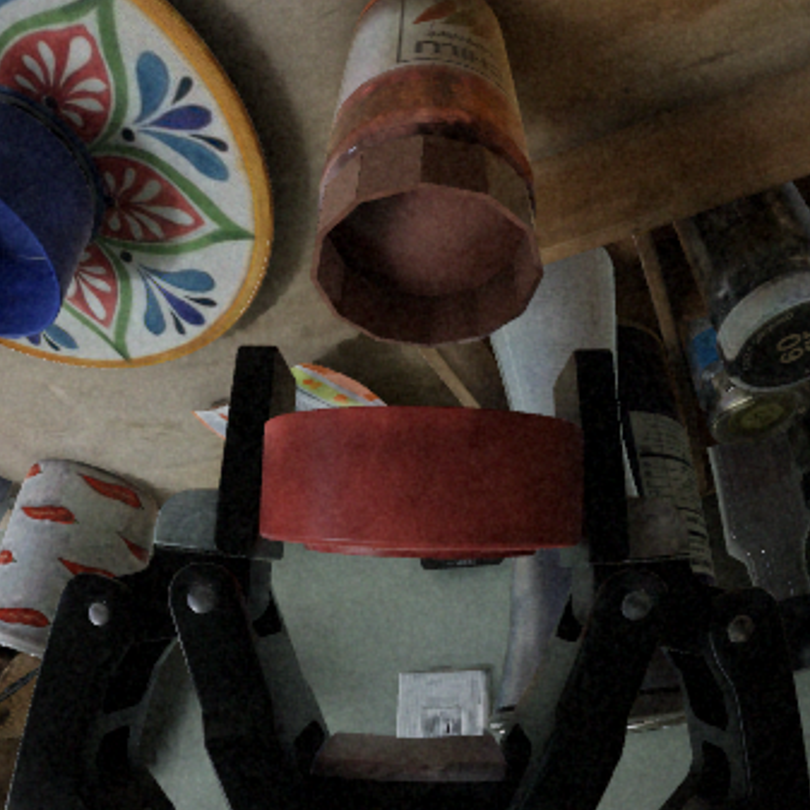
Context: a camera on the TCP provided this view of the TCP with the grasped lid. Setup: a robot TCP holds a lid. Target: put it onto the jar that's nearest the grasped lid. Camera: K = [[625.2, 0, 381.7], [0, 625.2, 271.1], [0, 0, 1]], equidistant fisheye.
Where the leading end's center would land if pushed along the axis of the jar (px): x=426, y=284
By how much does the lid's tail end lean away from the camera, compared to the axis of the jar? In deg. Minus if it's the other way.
20
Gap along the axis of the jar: 37.2 mm
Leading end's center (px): x=423, y=437
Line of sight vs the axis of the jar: 46°
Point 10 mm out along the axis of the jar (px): x=425, y=312
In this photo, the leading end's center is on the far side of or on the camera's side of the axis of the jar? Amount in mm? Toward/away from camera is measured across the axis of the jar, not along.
Far side, 2.5 mm
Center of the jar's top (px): x=426, y=276
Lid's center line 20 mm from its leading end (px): x=420, y=550
